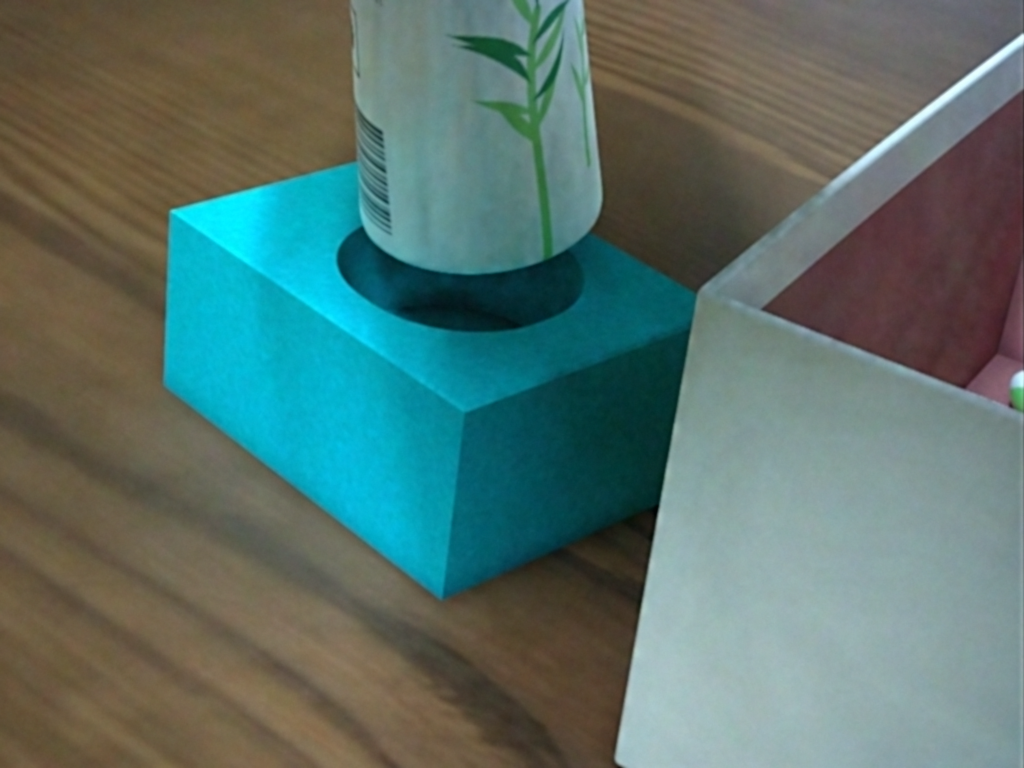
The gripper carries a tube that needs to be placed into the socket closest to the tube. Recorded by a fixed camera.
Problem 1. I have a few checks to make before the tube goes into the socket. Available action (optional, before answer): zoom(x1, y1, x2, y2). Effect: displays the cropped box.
zoom(190, 0, 790, 600)
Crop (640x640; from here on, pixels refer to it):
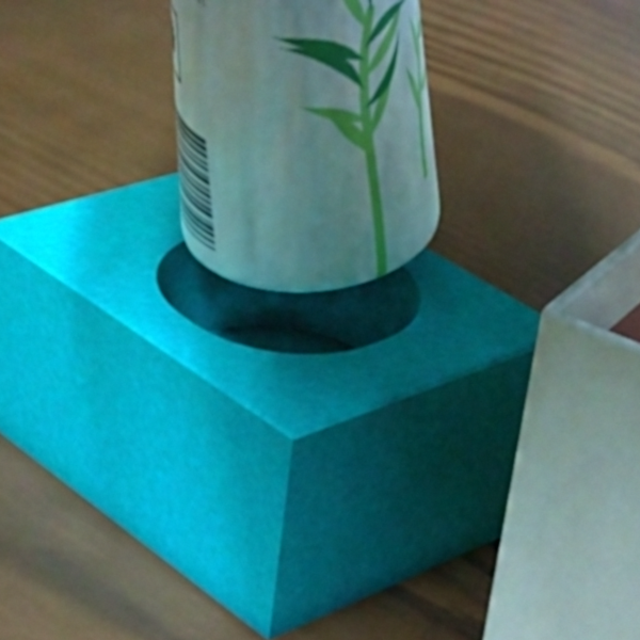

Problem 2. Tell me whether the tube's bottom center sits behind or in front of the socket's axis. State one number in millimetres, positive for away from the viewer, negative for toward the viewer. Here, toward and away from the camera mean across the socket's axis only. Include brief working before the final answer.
Bottom at [311, 224], socket at [289, 284]
Gap along the axis ≈ 7.5 mm
Pushed straight in, it lands at [306, 259]
Its miss has a component of 27.4 px away from the viewer
Scale that way ≈ 2.4 px/mm
Offset = 27.4 / 2.4 = 11.4 mm
Final answer: +11.4

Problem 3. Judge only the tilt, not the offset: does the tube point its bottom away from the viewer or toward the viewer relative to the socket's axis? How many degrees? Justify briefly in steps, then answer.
If it were straight, the tube would be seen about 64° from end-on
It's seen about 58° from end-on
Its back end leans 64 - 58 = 6° toward the viewer, so its bottom points away from the viewer
Final answer: away, 6 degrees

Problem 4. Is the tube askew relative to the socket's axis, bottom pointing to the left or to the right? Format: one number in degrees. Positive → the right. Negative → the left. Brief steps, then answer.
Bottom at [311, 224]
30 mm back along its center line: [300, 83]
If it were straight, that would be at [328, 76]
The difference has a component of 26.7 px to the left
At about 5.49 px/mm, that's 26.7 / 5.49 = 4.9 mm
Its back end leans asin(4.9 / 30) = 9° that way, so its bottom points to the right
Final answer: +9

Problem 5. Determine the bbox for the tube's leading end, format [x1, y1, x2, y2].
[184, 158, 438, 295]

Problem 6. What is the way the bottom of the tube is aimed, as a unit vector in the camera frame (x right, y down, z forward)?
[0.05, 0.80, 0.60]

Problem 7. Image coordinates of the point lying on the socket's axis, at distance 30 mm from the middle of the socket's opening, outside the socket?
[306, 137]

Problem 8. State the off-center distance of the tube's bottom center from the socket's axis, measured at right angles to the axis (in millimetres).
11.7 mm
